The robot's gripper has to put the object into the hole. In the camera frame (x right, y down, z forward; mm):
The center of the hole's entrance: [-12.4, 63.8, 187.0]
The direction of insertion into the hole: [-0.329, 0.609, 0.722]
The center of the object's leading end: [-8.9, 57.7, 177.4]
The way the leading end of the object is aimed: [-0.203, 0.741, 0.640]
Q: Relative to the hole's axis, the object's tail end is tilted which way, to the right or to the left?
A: Left
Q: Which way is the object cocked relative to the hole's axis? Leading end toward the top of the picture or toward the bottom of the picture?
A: Down
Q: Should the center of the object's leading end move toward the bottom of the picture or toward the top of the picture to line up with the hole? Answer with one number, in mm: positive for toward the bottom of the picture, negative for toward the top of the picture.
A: -2
